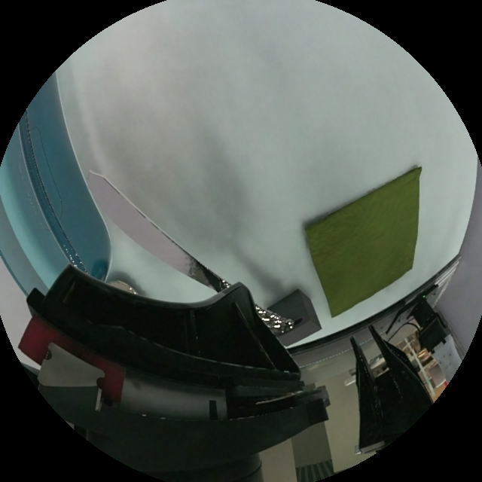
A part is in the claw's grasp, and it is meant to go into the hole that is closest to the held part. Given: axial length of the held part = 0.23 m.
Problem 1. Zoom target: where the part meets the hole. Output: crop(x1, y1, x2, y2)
crop(230, 280, 330, 380)
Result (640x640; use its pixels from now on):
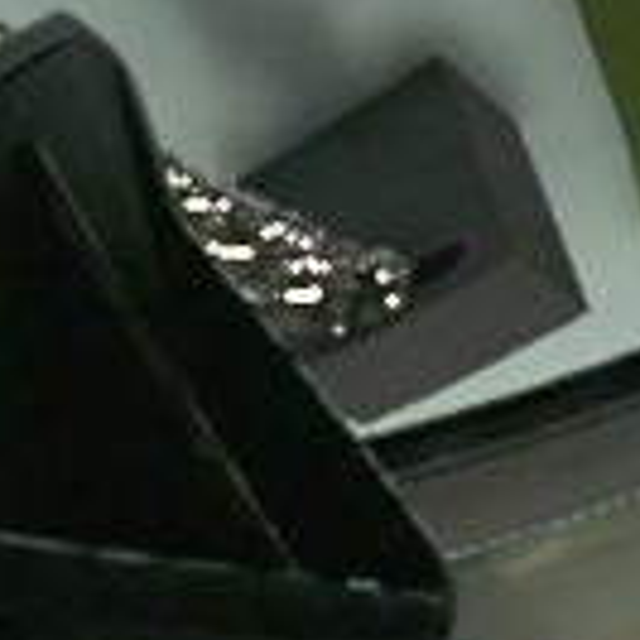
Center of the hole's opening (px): [405, 282]
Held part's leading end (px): [381, 316]
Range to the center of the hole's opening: 20.9 cm
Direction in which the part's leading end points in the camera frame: [0.66, 0.61, 0.44]
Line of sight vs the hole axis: 37°
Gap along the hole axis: 0.8 mm
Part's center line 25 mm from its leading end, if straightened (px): [301, 273]
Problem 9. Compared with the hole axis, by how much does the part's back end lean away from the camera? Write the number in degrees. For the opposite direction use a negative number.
-4
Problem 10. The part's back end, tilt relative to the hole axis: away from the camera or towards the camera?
Towards
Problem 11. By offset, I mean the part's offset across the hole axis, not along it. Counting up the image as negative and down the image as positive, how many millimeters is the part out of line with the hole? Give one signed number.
+7.5 mm
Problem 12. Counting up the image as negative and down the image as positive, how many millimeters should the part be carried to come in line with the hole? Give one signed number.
-7.5 mm
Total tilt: 4°
